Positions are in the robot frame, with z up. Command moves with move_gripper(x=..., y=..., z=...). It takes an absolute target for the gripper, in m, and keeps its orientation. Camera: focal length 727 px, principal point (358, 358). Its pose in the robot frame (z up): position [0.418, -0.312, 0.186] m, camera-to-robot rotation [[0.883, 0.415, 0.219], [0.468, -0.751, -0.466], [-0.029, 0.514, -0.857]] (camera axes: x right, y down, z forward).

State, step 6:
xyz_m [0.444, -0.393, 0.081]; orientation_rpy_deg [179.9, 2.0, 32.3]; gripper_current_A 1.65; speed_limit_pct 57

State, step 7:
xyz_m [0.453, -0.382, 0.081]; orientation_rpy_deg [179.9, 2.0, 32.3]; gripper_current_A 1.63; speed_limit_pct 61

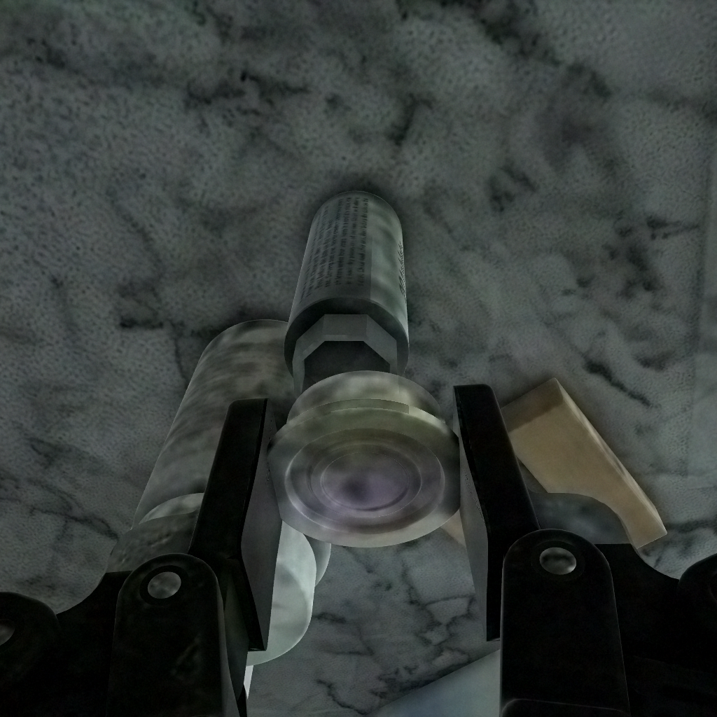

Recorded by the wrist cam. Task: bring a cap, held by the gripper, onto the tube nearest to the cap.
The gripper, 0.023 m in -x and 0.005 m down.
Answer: move_gripper(x=0.430, y=-0.382, z=0.076)

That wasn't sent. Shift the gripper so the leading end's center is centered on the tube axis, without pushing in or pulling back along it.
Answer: move_gripper(x=0.451, y=-0.389, z=0.081)

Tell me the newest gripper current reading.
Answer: 1.63 A
